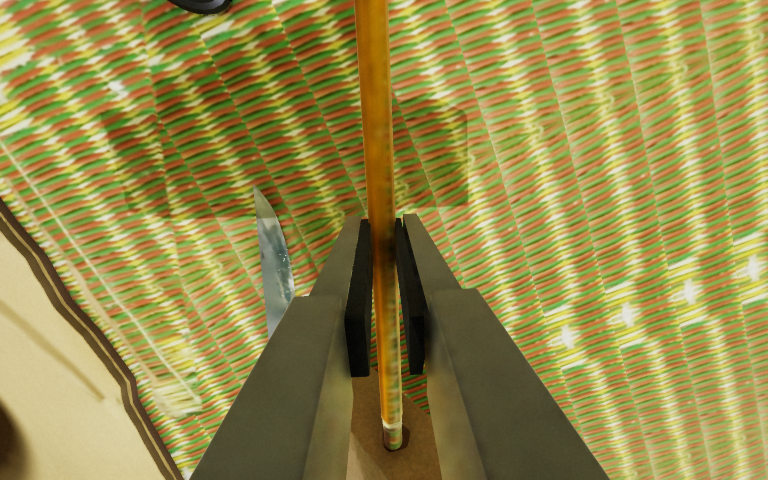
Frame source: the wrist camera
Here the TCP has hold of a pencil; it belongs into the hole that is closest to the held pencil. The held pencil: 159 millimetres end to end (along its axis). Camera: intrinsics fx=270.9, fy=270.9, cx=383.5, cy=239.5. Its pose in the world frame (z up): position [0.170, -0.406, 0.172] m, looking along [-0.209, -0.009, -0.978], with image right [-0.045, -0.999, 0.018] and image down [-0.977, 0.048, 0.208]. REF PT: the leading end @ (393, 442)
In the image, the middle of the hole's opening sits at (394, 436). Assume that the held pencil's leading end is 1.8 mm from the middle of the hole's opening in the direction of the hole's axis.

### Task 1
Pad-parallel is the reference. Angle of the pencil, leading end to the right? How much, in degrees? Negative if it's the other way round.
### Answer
0

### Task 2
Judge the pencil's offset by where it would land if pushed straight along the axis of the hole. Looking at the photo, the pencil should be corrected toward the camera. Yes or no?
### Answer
No

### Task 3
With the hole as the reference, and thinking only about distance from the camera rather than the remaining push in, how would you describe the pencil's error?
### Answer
Closer to the camera than the target

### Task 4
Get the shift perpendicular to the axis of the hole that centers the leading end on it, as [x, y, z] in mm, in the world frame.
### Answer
[0.0, -0.5, -4.3]

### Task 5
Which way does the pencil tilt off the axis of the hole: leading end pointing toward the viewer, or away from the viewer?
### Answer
away

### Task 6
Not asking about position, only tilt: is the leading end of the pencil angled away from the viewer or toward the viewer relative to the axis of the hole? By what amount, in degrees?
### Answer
6° away

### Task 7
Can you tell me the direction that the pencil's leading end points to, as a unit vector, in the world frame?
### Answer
[-1.00, 0.00, -0.10]

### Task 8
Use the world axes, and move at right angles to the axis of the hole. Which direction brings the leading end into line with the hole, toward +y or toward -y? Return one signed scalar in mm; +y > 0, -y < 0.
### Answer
-0.5

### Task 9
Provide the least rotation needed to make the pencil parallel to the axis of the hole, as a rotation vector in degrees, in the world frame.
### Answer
[0, 6, 0]

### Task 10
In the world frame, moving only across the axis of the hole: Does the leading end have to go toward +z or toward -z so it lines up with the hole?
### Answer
-z

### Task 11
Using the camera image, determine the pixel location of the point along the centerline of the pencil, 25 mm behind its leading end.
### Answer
(390, 391)

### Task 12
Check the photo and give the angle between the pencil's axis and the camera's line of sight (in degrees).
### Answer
36

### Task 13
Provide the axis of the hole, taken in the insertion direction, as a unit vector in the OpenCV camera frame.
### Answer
[0.04, 0.98, 0.21]

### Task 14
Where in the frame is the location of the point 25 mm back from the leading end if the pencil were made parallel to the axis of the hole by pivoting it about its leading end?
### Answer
(390, 386)

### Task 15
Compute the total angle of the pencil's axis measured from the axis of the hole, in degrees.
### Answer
6
